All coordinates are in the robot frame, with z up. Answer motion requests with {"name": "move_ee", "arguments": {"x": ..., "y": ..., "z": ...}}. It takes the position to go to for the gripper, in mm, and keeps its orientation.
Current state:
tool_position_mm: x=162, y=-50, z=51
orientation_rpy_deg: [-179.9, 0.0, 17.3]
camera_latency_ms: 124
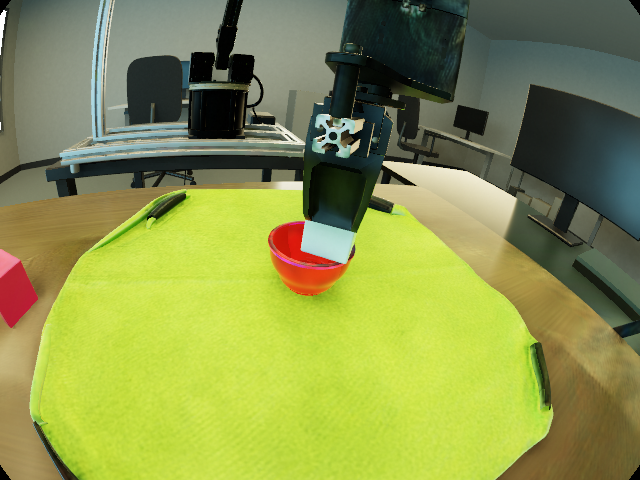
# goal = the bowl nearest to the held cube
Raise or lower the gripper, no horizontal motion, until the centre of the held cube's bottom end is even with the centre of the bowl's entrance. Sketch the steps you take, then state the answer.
Now at x=162, y=-50, z=51
Move by x=0, y=0, z=-1
x: 162 + 0 = 162
y: -50 + 0 = -50
z: 51 - 1 = 50
Answer: {"name": "move_ee", "arguments": {"x": 162, "y": -50, "z": 50}}

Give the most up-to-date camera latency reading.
124 ms
